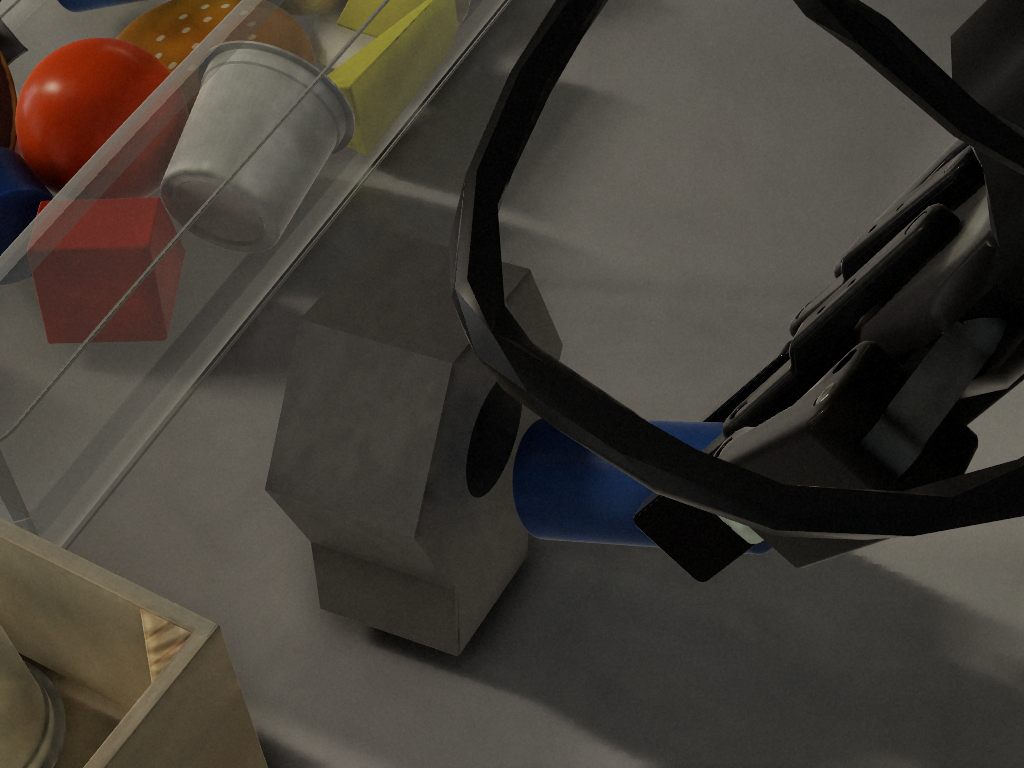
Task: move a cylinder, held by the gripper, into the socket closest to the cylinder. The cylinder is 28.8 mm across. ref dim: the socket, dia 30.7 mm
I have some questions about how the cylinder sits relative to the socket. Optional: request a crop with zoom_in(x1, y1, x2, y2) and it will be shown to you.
zoom_in(330, 270, 670, 610)
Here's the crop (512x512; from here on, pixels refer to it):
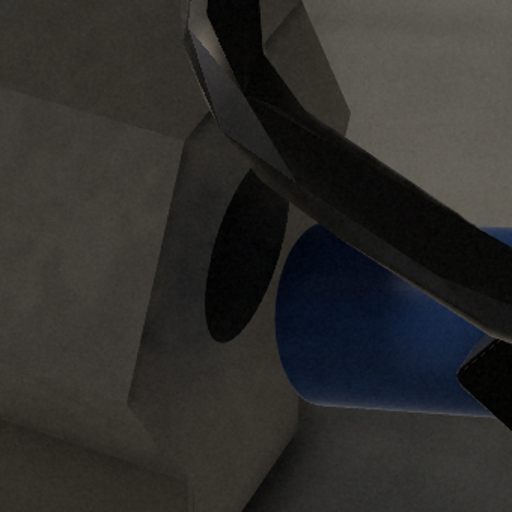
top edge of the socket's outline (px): (276, 155)
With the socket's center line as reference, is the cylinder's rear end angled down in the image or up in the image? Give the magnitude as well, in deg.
up, 12°
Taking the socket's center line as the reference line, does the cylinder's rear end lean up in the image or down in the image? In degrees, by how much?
up, 12°
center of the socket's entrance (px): (248, 248)
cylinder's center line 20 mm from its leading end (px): (432, 318)
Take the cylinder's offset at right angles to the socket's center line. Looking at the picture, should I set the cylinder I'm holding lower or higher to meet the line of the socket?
higher
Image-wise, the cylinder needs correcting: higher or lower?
Higher
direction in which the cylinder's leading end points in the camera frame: [-0.85, -0.02, 0.52]
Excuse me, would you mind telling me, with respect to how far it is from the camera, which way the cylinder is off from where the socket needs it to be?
Too far from the camera
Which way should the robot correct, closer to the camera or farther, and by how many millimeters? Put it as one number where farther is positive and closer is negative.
-3 mm
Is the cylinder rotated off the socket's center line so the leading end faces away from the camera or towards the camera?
away
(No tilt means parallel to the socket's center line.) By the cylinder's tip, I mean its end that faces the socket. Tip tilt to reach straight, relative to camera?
13° toward the camera.
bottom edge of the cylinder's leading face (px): (309, 404)
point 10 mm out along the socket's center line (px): (306, 266)
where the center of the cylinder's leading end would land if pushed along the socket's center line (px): (242, 289)
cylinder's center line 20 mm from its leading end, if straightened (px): (437, 349)
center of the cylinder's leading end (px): (319, 312)
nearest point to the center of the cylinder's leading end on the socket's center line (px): (326, 272)
